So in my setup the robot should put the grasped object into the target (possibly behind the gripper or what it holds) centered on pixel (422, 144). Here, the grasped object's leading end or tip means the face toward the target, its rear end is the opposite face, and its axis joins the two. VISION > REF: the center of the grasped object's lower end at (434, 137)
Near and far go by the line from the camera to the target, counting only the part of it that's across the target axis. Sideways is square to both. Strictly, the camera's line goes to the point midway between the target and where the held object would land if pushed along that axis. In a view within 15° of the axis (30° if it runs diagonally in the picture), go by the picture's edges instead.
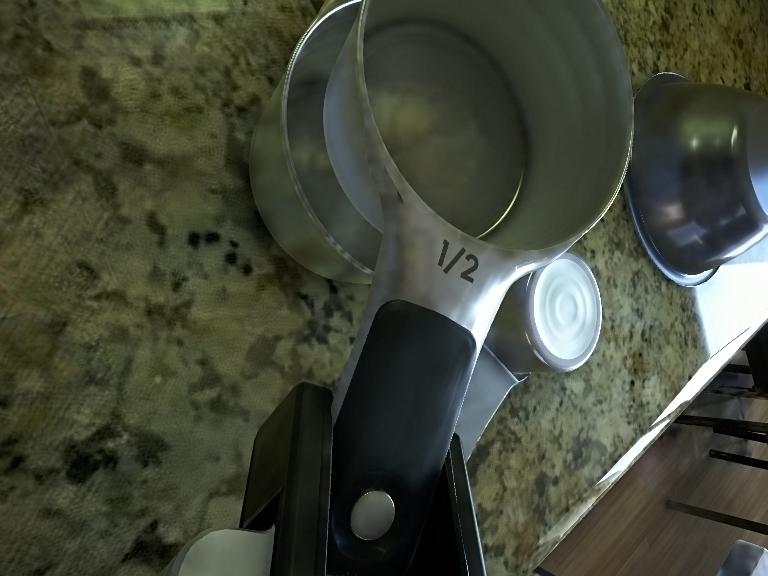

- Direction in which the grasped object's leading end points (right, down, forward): [-0.40, 0.03, 0.91]
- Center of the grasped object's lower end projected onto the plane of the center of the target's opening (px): (418, 145)

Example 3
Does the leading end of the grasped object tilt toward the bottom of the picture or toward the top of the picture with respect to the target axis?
Down
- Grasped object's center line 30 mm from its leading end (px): (501, 94)

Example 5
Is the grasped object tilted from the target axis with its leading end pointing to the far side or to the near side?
Far side

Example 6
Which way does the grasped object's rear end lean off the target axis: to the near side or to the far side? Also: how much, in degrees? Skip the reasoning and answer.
Near side, 8°

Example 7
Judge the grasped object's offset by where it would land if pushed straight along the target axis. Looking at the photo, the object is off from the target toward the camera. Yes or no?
Yes

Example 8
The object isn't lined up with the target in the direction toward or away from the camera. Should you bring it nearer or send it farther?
Farther
